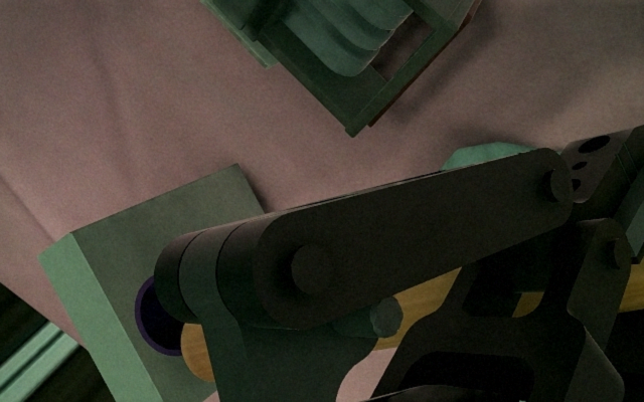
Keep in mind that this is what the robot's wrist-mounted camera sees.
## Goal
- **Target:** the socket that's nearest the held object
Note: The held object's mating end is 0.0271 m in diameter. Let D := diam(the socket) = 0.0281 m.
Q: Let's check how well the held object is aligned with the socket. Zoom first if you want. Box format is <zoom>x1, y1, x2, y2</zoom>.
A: <zoom>90, 190, 290, 390</zoom>
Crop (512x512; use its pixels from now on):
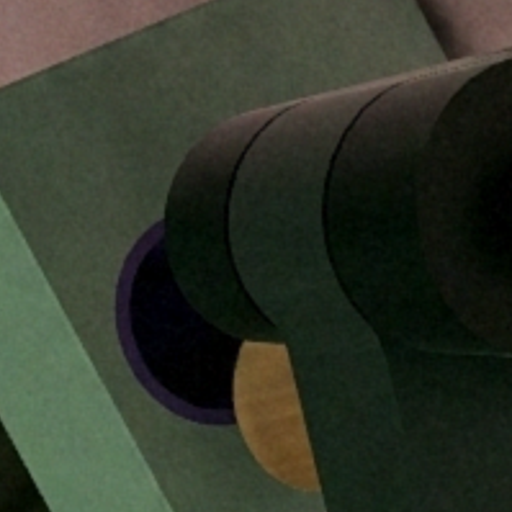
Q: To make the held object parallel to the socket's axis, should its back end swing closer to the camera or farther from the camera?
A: closer
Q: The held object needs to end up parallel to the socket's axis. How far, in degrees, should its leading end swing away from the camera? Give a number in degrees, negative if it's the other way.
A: 4
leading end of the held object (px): (304, 394)
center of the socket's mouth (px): (216, 314)
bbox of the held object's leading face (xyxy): [226, 300, 376, 492]
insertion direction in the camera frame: [-0.68, 0.34, 0.65]
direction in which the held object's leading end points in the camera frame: [-0.75, 0.29, 0.60]
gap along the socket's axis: 15 mm
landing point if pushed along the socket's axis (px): (248, 413)
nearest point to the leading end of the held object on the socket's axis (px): (270, 291)
